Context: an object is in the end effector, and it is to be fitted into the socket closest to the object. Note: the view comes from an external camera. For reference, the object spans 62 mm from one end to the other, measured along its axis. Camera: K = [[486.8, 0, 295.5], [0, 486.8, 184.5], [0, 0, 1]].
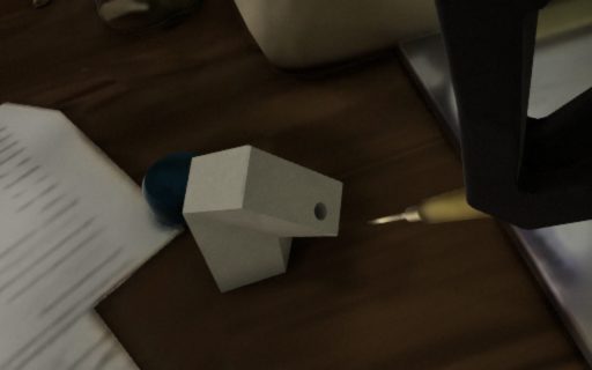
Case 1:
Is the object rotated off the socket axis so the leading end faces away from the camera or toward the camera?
Away

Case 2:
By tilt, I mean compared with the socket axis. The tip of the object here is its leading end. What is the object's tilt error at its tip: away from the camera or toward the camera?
The tip is off by 9° away from the camera.

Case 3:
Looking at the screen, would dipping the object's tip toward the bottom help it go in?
No

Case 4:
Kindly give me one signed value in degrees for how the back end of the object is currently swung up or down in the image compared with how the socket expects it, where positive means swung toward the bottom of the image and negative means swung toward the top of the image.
-7°

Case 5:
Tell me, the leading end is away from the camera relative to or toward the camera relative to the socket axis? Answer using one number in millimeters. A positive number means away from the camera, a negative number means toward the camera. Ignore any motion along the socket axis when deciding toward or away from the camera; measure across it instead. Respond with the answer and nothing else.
5.3

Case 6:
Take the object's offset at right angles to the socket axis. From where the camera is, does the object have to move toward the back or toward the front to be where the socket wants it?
front

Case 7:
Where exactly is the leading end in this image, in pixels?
(366, 223)

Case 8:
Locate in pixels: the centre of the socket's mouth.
(320, 211)

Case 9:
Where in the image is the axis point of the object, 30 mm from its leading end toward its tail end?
(451, 206)

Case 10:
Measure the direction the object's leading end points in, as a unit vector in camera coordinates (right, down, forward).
[-0.57, 0.20, 0.79]

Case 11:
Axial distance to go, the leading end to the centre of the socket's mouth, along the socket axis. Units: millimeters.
13.2 mm

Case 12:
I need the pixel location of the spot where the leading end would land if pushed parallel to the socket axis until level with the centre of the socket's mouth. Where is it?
(332, 224)
